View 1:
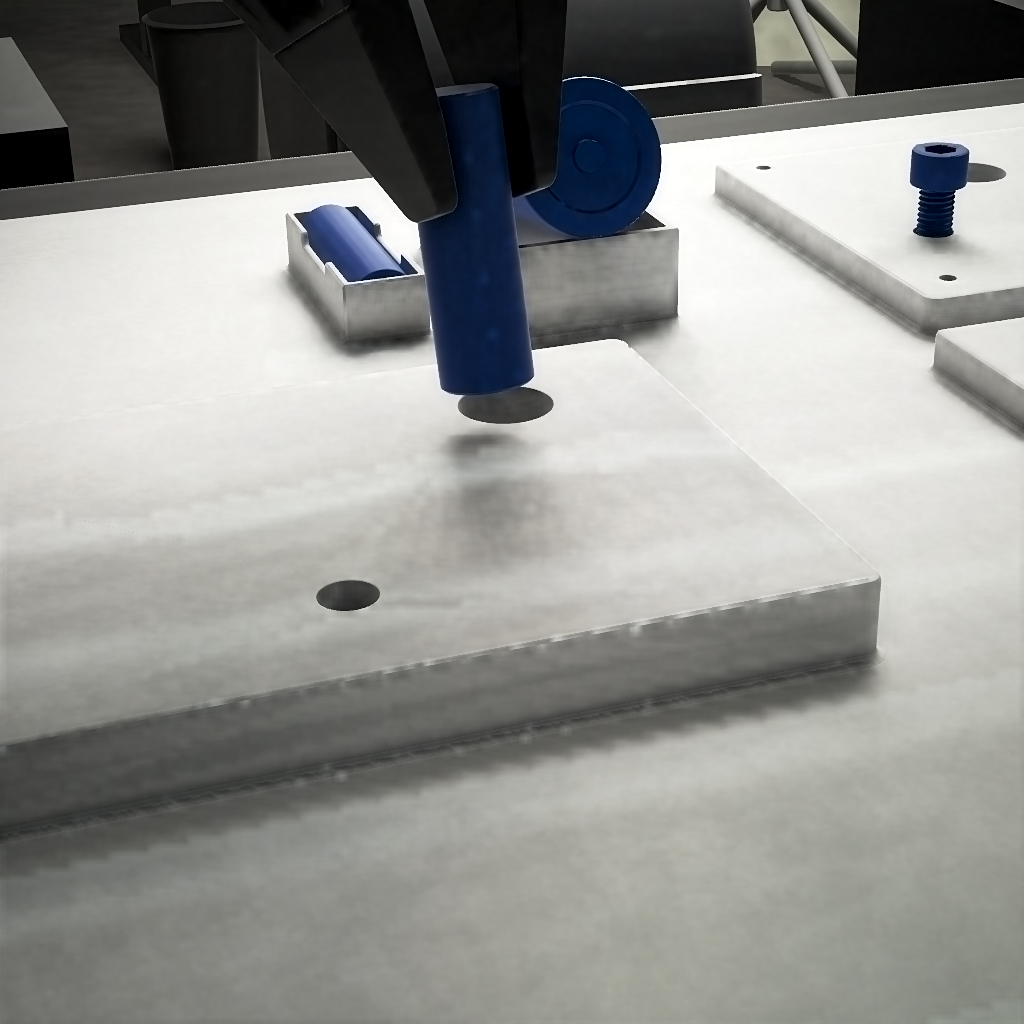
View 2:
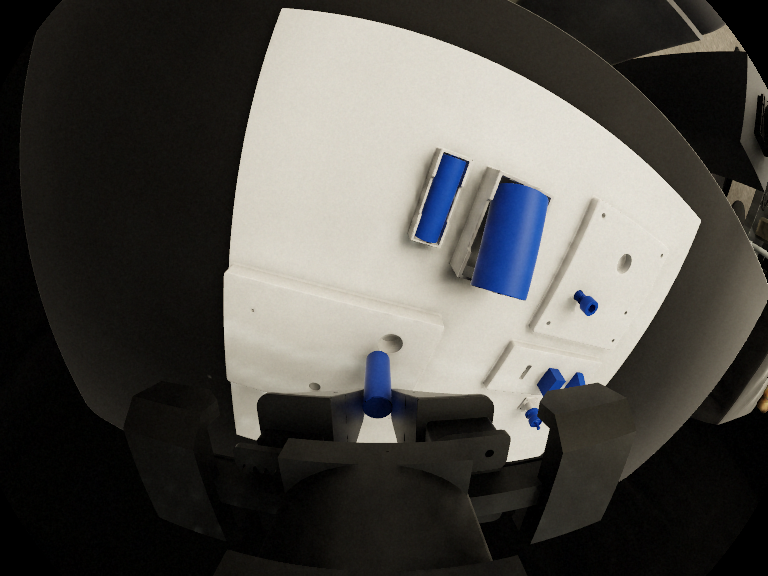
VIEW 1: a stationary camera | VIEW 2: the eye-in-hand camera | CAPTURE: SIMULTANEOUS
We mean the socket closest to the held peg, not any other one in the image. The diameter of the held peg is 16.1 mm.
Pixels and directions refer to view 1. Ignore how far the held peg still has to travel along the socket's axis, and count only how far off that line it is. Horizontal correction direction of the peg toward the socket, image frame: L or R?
R
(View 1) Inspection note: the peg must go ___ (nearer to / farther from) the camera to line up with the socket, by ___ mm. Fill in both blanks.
Farther from, 11 mm
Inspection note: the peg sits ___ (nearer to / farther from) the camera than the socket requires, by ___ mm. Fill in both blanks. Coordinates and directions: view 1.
Nearer to, 11 mm
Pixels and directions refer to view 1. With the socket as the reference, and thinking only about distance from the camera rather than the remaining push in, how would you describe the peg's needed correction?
Further from the camera
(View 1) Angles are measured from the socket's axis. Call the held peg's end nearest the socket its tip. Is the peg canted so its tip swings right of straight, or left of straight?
Right
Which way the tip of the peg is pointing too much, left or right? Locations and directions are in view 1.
It points too much to the right.
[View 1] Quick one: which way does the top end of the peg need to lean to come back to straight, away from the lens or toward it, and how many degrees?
Toward the lens, 8°
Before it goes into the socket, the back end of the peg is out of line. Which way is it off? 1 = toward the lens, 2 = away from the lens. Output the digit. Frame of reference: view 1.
2
